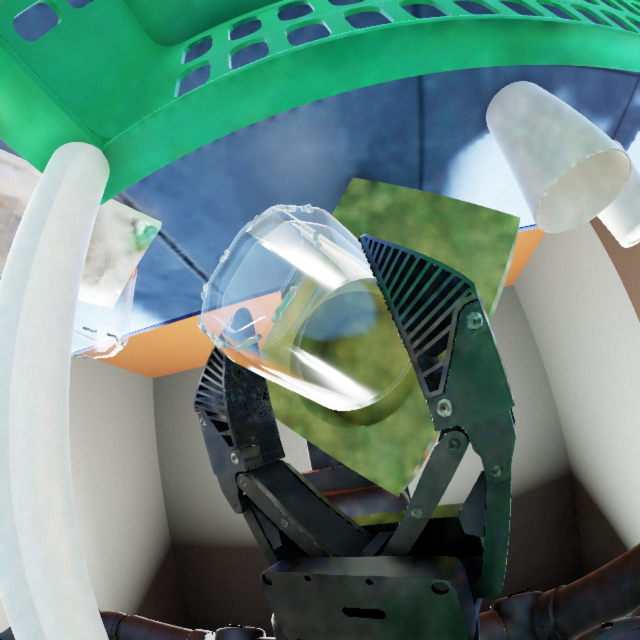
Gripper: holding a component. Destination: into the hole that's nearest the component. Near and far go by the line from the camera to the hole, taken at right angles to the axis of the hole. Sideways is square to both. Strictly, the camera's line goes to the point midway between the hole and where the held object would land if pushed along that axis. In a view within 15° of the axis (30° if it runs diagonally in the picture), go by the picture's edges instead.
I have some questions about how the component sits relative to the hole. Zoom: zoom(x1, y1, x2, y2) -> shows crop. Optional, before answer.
zoom(180, 240, 470, 530)
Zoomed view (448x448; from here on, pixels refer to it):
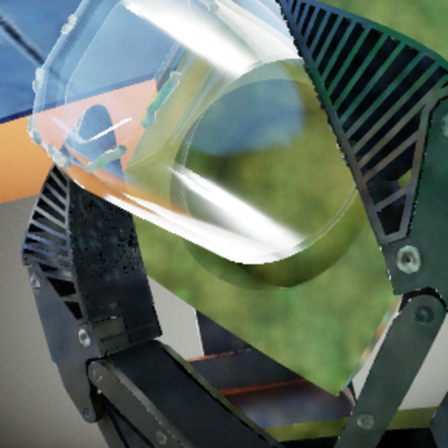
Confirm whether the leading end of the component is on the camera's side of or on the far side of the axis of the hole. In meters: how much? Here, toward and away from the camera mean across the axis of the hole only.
camera's side, 0.0002 m
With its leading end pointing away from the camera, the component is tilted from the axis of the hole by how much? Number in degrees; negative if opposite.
-15
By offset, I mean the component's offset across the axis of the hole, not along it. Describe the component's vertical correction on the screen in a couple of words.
Move it down
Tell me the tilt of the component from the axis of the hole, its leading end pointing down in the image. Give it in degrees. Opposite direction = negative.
1
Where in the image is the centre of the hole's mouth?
[264, 181]
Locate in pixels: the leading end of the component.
[266, 151]
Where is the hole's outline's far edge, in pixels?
[186, 133]
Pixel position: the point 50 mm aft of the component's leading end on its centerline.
[162, 81]
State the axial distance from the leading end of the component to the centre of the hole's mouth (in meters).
0.0122 m
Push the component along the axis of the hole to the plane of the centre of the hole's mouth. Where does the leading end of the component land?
[278, 159]
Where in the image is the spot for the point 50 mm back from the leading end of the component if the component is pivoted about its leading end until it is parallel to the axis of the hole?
[195, 103]
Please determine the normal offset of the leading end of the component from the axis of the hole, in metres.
0.0090 m
